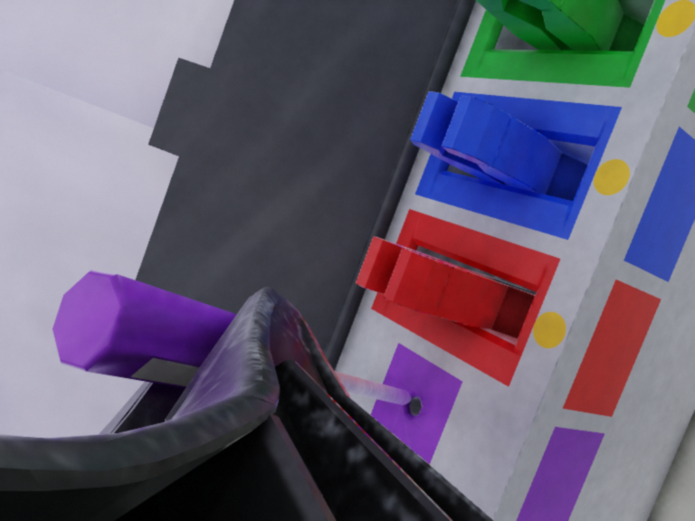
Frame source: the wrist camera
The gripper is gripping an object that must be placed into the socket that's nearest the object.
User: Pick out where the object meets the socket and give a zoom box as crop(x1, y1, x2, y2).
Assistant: crop(330, 320, 480, 470)
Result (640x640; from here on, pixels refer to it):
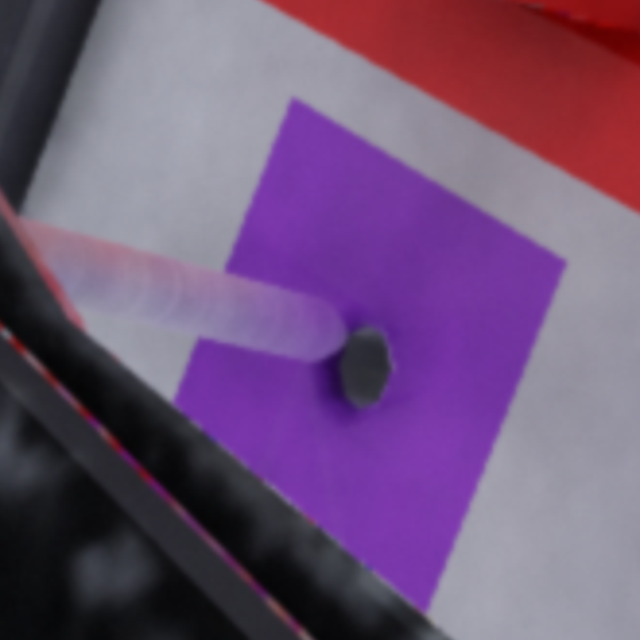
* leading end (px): [333, 334]
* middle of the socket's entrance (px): [346, 364]
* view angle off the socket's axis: 44°
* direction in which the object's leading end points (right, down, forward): [0.49, 0.28, 0.82]
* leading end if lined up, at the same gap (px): [313, 360]

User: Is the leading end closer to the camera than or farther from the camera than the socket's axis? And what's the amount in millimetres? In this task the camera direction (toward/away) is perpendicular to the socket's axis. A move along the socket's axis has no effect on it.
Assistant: closer, 1.9 mm

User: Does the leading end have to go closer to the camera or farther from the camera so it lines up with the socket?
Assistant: farther

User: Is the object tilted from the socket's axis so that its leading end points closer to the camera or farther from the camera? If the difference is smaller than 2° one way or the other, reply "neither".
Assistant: farther

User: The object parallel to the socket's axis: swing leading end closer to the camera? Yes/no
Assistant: yes

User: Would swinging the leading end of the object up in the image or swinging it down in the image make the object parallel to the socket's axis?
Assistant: up
